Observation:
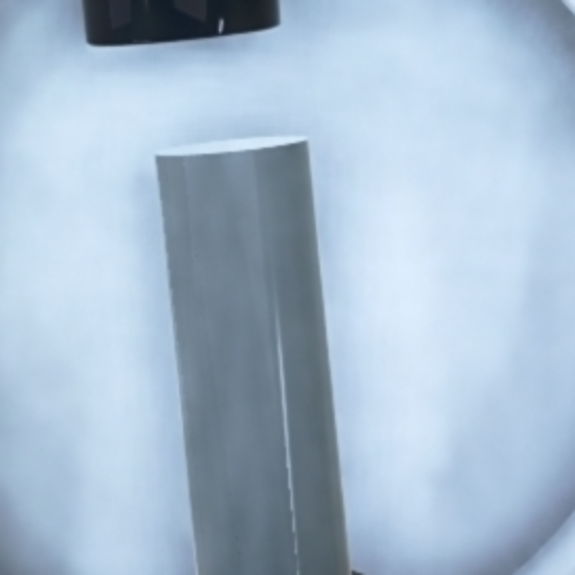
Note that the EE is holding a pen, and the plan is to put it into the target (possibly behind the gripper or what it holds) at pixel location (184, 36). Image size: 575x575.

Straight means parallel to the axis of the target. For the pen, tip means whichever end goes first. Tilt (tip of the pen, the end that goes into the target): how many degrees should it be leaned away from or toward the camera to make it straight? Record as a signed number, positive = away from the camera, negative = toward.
-2°

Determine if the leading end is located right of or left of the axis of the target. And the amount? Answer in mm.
Right, 2 mm

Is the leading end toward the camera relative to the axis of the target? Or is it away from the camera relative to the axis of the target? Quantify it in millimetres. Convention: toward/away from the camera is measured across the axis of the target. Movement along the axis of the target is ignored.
Unclear from this view: somewhere between 20 mm toward and 6 mm toward. I'd look again from closer, or from another side.

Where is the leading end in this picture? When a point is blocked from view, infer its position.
[231, 145]

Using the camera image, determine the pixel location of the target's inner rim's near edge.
[183, 40]

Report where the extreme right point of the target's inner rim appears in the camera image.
[266, 28]

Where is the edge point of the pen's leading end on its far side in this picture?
[230, 139]

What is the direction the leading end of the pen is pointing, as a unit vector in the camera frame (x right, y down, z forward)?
[-0.10, -0.99, -0.04]

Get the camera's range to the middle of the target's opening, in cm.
9.8 cm

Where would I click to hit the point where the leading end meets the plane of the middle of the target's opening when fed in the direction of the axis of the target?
[221, 39]

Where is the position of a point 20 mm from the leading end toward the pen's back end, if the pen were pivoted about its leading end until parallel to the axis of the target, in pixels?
[264, 483]
